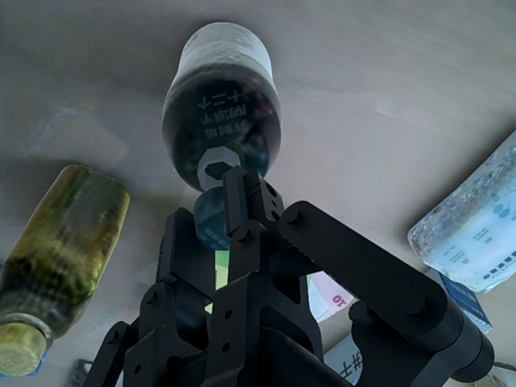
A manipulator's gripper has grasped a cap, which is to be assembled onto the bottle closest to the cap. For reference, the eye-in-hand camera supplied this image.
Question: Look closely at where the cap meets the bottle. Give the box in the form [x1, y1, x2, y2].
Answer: [140, 140, 270, 270]
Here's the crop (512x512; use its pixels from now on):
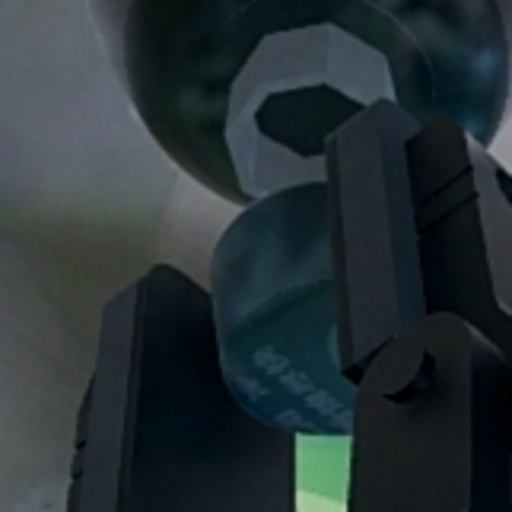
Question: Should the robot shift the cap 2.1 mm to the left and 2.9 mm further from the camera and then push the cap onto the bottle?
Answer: No. That move goes the wrong way. Tilt the cap's tail end 8° to the left and 8° nearer to the camera, pivoting on its leading end. Shift the cap 2.1 mm to the left and 2.9 mm nearer to the camera. Then guide it straight on.
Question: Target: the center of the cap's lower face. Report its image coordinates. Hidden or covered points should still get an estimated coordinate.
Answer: [326, 262]
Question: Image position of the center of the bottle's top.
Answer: [312, 148]
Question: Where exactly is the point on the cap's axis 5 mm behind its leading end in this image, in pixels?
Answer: [331, 294]
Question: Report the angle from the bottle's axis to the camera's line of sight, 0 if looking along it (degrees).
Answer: 31
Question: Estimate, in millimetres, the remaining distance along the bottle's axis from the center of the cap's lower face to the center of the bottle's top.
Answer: 18.5 mm
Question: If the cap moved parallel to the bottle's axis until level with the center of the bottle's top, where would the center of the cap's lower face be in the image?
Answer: [330, 171]
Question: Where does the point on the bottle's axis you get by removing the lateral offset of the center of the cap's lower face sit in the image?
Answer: [307, 238]
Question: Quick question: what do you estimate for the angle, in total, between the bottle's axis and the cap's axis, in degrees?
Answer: 12
